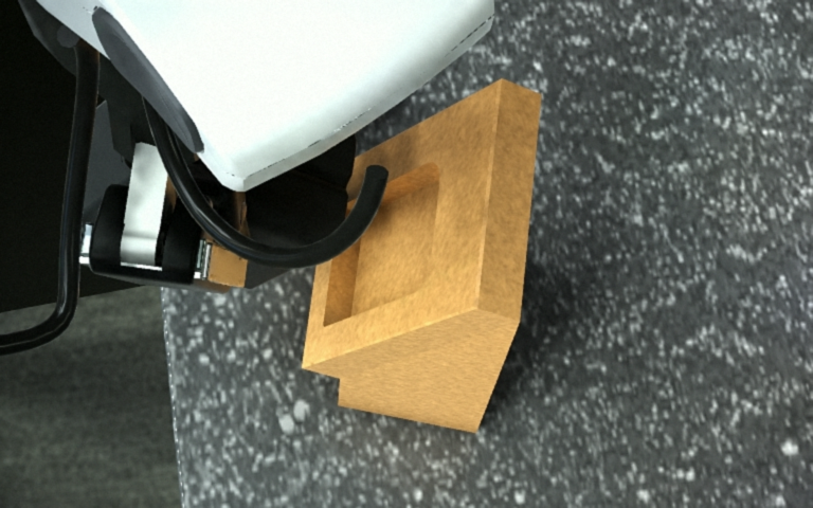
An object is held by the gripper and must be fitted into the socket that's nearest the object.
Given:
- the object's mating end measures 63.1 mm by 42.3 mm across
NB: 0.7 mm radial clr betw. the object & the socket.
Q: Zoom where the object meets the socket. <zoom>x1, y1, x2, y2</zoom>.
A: <zoom>40, 0, 530, 490</zoom>
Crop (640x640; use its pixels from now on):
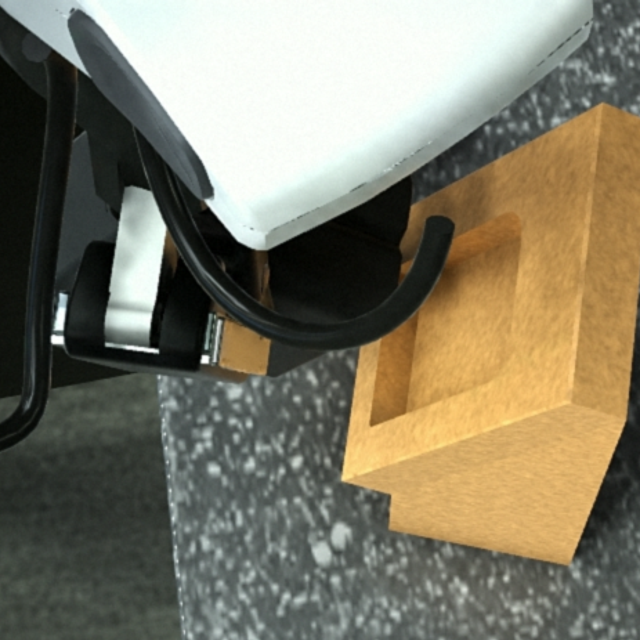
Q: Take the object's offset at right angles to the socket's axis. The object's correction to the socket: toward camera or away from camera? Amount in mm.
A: Toward camera, 16 mm.
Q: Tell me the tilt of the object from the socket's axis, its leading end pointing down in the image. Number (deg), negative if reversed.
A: +1
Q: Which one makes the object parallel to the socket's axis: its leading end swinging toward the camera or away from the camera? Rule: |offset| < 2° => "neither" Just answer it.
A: neither
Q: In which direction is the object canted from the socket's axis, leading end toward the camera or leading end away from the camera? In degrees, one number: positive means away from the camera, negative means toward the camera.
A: -1
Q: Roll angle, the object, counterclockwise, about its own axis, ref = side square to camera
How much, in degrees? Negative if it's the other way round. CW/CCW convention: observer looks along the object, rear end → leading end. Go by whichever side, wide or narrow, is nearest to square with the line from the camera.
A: +23
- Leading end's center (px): [346, 275]
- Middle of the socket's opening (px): [444, 319]
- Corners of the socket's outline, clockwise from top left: [390, 270], [526, 202], [505, 376], [368, 428]
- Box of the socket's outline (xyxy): [368, 202, 526, 428]
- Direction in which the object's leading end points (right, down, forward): [0.84, 0.29, 0.45]
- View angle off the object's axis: 67°
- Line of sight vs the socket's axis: 63°
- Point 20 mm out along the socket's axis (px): [374, 296]
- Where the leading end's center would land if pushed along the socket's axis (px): [419, 299]
